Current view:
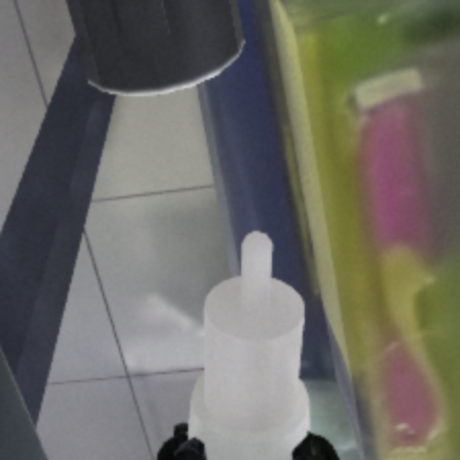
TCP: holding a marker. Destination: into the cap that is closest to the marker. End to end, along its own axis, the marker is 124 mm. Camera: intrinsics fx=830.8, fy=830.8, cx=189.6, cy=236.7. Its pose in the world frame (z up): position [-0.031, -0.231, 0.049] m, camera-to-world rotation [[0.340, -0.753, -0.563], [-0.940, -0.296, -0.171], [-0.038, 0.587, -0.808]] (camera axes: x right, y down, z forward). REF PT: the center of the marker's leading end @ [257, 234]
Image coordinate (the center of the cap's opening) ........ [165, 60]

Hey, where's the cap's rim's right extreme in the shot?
[232, 45]
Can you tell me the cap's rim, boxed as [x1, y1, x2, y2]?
[99, 31, 231, 92]
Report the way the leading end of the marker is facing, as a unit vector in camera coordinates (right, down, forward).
[-0.01, -0.81, -0.58]
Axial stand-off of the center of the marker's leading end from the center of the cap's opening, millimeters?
12.5 mm
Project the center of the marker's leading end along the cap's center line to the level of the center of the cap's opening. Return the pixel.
[228, 70]
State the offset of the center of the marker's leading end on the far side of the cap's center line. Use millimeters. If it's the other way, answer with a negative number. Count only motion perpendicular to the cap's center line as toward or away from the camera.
-3.4
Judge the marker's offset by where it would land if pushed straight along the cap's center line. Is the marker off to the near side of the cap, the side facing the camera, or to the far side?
near
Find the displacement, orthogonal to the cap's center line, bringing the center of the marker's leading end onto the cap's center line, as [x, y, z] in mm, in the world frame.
[-2.1, 3.5, -3.0]
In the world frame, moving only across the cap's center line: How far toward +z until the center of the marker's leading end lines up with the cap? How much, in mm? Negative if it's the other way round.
-3.0
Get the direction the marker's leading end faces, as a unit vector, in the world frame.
[0.94, 0.35, -0.01]
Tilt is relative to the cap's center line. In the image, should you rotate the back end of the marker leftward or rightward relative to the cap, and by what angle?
Rightward, 10°
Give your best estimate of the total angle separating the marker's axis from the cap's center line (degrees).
10°
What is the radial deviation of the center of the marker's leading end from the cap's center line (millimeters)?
5.1 mm
